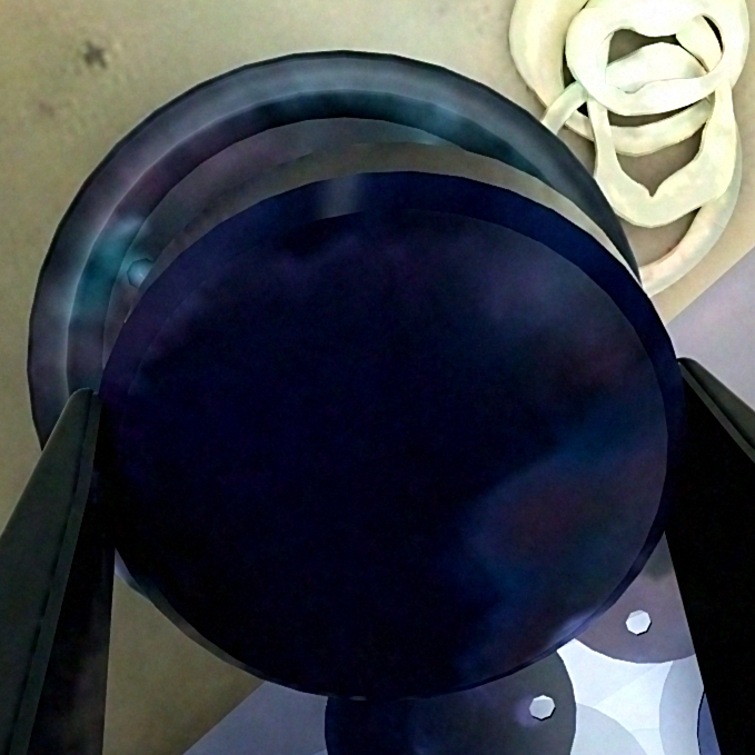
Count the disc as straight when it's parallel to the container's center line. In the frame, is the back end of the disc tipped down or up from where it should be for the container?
down
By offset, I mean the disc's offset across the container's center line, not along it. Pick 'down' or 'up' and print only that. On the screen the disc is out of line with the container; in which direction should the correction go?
up
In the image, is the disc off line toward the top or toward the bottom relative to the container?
Toward the bottom
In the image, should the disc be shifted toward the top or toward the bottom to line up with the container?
Toward the top
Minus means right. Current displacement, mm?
-4.8 mm
